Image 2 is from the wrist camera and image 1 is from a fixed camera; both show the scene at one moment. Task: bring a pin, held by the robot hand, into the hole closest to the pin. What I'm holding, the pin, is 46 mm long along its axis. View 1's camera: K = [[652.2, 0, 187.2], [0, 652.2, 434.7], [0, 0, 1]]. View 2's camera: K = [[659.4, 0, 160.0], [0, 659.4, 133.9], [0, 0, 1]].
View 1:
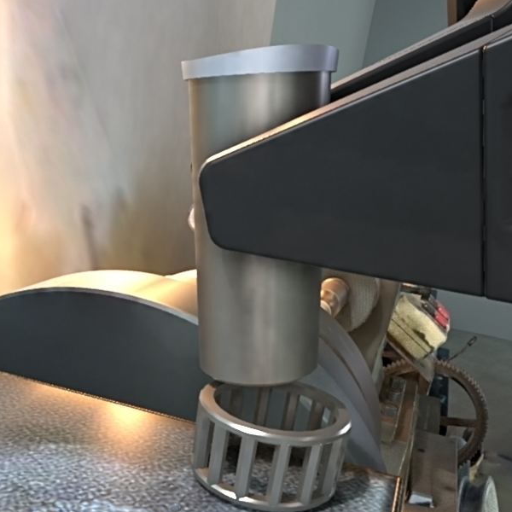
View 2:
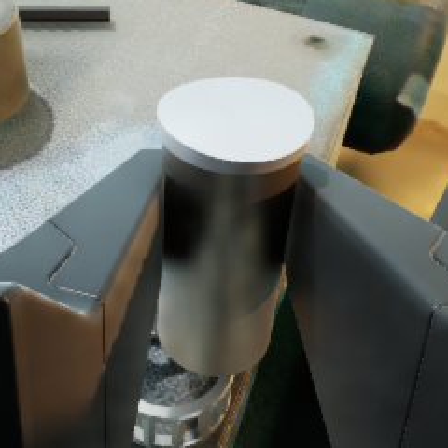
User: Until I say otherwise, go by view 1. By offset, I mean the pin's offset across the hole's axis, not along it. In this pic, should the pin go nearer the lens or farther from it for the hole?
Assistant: Nearer
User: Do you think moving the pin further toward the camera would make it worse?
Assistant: No
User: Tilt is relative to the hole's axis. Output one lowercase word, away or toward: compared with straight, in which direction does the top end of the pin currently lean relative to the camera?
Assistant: toward
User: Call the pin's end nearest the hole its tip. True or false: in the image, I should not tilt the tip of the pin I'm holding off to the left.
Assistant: False
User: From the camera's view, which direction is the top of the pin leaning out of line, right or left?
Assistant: Left
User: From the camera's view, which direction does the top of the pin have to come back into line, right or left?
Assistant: Right
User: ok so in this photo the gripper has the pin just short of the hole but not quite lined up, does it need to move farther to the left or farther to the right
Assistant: farther to the right
